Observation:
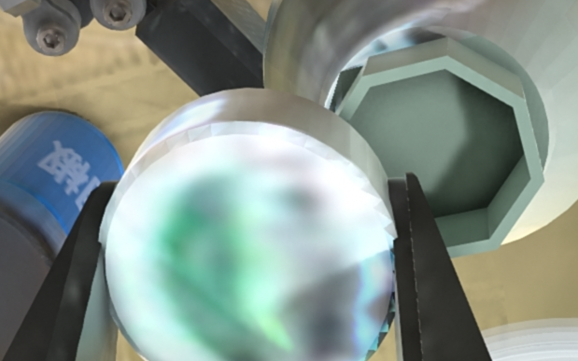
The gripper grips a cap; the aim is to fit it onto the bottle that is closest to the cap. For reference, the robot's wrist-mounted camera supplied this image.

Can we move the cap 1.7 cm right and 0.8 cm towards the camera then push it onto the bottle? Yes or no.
No. Tilt the cap's rear end 6° left, pivoting on its leading end. Then make that move, and slide it straight on.
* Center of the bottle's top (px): [429, 163]
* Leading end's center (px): [257, 220]
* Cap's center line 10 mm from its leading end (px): [250, 256]
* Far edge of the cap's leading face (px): [226, 341]
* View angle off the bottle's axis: 17°
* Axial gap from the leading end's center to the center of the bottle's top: 1.1 cm
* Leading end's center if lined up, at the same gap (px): [427, 195]
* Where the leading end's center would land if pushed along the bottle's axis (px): [272, 187]
